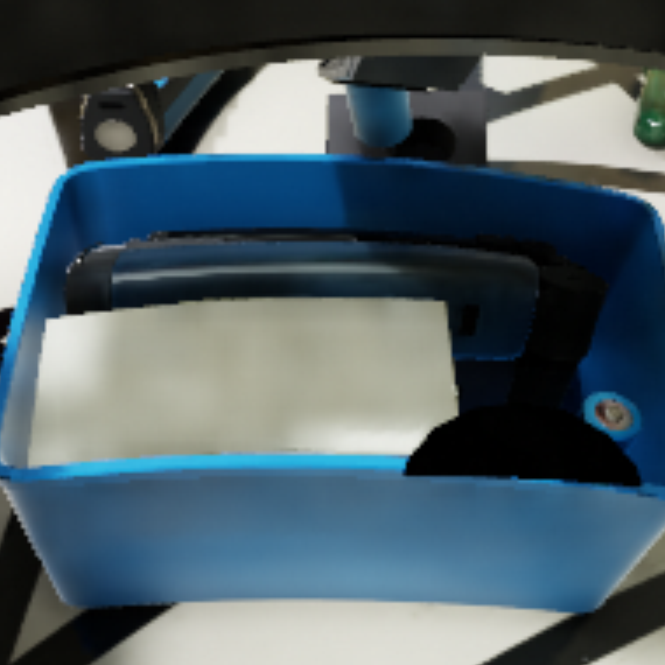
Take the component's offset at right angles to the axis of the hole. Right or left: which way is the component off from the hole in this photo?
It's off to the left.
